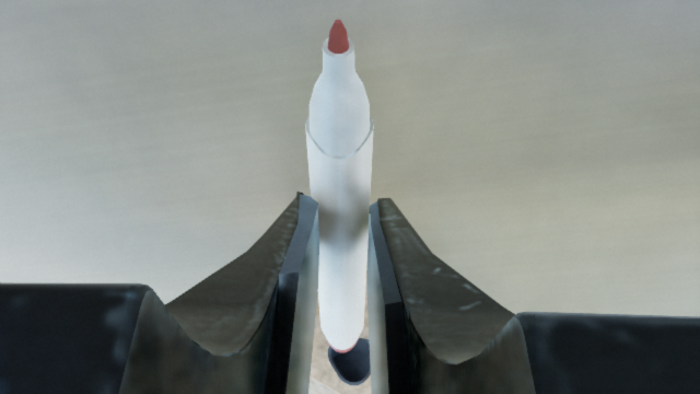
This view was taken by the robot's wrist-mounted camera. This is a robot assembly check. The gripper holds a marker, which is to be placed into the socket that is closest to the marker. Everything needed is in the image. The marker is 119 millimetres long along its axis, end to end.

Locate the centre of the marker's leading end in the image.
(342, 336)

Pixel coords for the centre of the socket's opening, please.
(353, 358)

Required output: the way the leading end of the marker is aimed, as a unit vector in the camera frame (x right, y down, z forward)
[0.00, 0.56, 0.83]

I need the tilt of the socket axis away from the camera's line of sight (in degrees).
21 degrees

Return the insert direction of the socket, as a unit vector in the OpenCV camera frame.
[-0.06, 0.55, 0.83]

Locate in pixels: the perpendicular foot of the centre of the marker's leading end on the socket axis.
(360, 320)

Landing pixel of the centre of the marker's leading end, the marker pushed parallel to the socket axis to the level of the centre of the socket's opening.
(337, 374)

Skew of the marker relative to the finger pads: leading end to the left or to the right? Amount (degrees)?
Right, 1 degree

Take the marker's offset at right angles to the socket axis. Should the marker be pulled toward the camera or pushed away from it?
pushed
